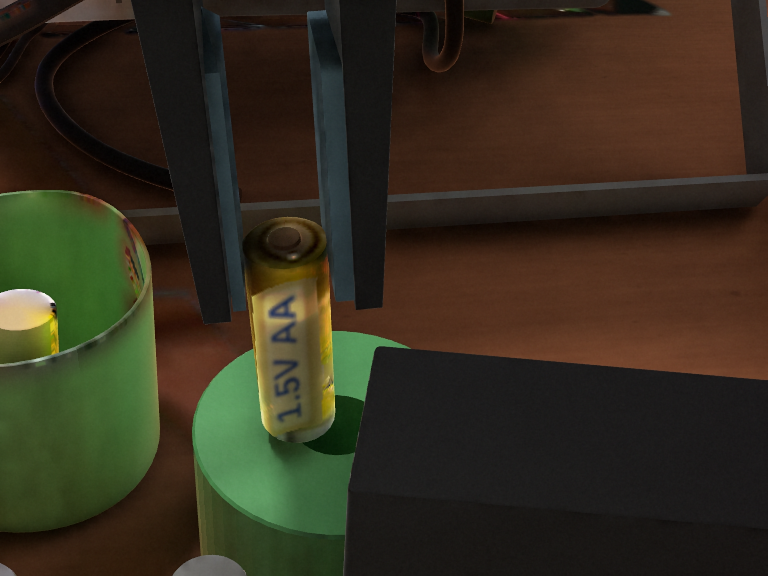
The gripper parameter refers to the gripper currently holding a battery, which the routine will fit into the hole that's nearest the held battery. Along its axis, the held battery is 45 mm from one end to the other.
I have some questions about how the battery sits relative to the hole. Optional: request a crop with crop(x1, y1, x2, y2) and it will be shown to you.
crop(110, 190, 480, 560)
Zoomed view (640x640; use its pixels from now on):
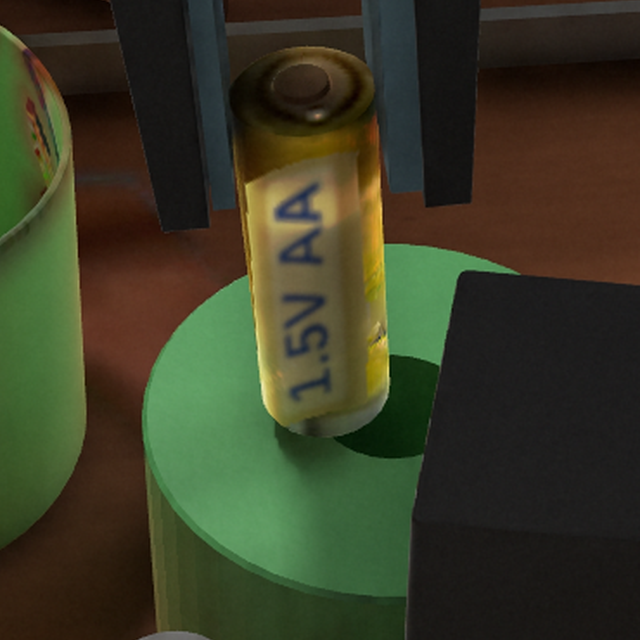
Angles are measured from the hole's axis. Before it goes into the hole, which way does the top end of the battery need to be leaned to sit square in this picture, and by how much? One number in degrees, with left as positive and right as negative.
-3.6°
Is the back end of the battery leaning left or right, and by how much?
Left, 3.6°
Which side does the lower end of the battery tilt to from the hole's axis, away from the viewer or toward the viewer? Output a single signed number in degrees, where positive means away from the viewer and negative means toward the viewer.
4.4
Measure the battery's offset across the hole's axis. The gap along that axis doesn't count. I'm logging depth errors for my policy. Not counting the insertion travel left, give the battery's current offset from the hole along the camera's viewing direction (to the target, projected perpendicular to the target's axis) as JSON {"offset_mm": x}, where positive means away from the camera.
{"offset_mm": -2.0}
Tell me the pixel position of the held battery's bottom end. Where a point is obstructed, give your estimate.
[325, 390]
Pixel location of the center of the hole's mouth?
[391, 402]
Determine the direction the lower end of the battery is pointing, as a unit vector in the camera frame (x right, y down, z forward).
[0.00, 0.73, 0.68]
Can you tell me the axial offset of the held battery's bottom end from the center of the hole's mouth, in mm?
3.8
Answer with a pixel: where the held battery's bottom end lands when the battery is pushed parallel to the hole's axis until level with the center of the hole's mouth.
[325, 413]
